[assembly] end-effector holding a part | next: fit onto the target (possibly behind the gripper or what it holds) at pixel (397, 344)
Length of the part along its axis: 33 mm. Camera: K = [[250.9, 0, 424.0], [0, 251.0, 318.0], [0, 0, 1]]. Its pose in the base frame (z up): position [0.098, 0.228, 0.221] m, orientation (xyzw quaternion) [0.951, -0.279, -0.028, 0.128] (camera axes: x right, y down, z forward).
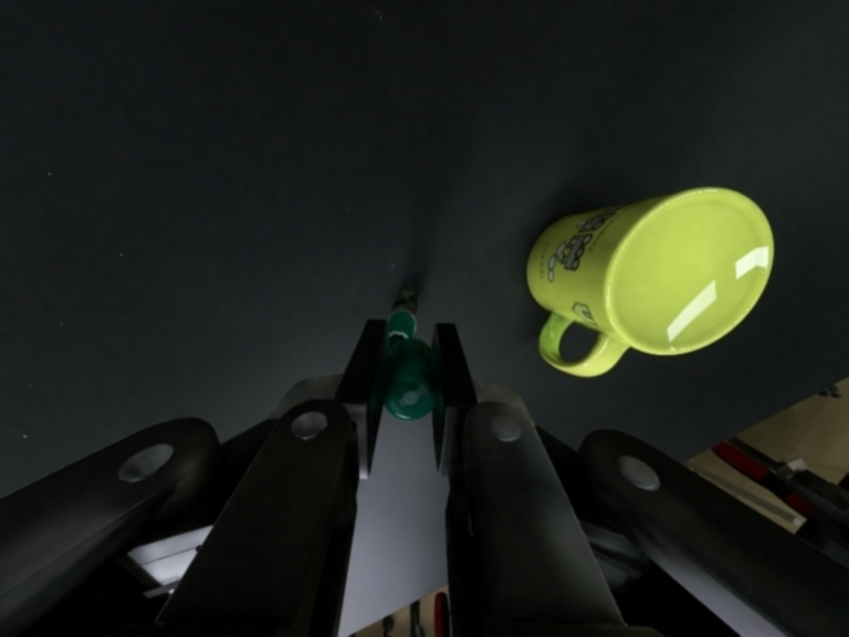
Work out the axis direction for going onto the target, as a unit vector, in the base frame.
[0.00, 0.00, -1.00]

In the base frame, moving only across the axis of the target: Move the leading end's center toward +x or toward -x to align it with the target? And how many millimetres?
-x, 5 mm

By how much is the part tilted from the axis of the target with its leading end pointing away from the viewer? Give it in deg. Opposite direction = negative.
+8

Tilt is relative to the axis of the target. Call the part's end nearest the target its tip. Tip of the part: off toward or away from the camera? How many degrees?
Away, 8°

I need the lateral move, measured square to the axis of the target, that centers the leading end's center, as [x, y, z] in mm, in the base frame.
[-5.3, 4.1, 0.0]

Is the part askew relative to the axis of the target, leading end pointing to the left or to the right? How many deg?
0°

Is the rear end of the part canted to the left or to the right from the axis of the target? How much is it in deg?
0°

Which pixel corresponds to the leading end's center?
(411, 359)

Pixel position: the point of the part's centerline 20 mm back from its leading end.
(410, 378)

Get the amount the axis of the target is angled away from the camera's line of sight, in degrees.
22°

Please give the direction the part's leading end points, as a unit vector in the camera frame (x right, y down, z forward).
[-0.05, -0.13, 0.99]

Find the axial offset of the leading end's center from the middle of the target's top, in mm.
14 mm

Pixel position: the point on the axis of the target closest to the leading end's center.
(393, 358)

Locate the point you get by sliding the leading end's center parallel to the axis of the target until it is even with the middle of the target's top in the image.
(412, 345)

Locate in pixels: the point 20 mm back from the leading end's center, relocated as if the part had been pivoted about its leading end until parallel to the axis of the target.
(408, 386)
